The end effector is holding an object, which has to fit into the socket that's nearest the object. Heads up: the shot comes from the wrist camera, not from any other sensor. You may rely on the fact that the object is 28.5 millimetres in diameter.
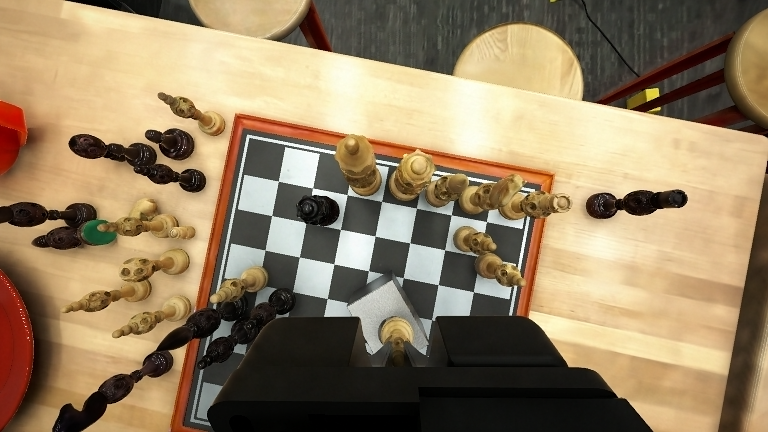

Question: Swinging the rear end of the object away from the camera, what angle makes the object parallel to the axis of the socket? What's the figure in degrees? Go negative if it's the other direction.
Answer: 13
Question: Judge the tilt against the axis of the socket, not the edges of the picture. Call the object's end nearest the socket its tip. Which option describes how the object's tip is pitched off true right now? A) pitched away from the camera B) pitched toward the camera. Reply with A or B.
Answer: A
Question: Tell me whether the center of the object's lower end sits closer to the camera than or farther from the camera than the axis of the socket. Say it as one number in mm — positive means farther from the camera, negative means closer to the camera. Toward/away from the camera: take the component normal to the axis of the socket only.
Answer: -4
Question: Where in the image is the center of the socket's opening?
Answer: (394, 333)
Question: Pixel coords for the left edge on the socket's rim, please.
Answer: (377, 334)
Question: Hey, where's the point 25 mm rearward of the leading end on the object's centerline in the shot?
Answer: (397, 342)
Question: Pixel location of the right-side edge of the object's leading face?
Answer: (413, 333)
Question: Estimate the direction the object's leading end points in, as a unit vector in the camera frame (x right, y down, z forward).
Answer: [0.04, 0.25, 0.97]
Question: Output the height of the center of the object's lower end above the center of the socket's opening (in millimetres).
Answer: 12
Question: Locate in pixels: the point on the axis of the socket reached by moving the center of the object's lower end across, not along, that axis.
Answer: (394, 339)
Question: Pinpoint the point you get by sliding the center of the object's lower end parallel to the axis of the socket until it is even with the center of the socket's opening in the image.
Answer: (396, 328)
